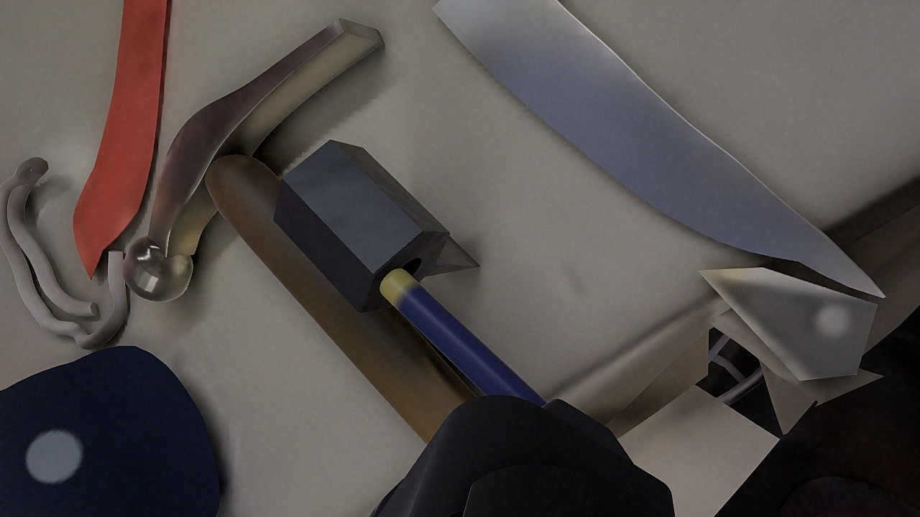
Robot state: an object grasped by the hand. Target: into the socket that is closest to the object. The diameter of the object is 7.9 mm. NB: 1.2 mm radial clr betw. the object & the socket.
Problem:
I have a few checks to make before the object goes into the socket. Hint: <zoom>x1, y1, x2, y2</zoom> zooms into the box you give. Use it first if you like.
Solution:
<zoom>320, 220, 470, 370</zoom>
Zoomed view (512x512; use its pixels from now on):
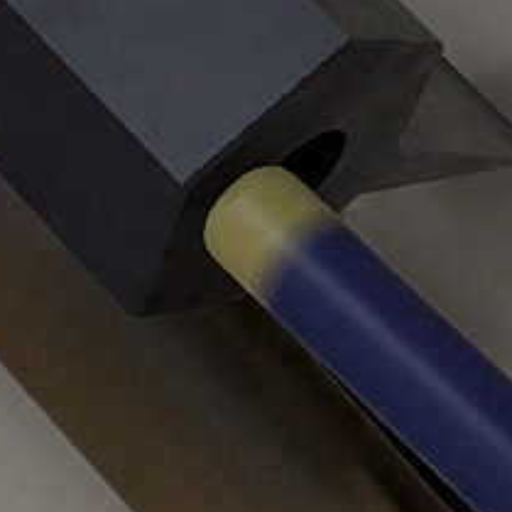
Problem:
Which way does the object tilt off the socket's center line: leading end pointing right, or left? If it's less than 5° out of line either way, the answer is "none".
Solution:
none
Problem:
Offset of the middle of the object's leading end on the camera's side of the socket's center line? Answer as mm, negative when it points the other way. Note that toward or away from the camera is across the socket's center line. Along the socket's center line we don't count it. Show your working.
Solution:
Leading end at (239, 202), socket at (294, 181)
Gap along the axis ≈ 1.7 mm
Pushed straight in, it lands at (224, 186)
Its miss has a component of 44.4 px closer to the camera
Scale that way ≈ 4.58 px/mm
Offset = 44.4 / 4.58 = 9.7 mm
Answer: 9.7
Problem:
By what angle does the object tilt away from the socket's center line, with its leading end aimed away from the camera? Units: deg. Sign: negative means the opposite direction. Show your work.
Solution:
Leading end at (239, 202)
20 mm back along its center line: (438, 391)
If it were straight, that would be at (434, 406)
The difference has a component of 6.1 px closer to the camera
At about 3.19 px/mm, that's 6.1 / 3.19 = 1.9 mm
Its rear end leans asin(1.9 / 20) = 5° that way, so its leading end points farther from the camera
Answer: 5
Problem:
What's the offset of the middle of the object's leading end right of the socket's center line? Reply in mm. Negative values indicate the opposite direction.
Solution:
-3.9
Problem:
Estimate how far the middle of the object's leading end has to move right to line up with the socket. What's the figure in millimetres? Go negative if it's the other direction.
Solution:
3.9
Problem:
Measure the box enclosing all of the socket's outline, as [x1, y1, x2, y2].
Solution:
[240, 129, 346, 232]
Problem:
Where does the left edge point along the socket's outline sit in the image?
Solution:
(242, 230)
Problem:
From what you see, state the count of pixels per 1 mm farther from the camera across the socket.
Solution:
4.3
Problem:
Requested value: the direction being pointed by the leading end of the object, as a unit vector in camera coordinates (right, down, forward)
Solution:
[-0.70, -0.62, 0.37]
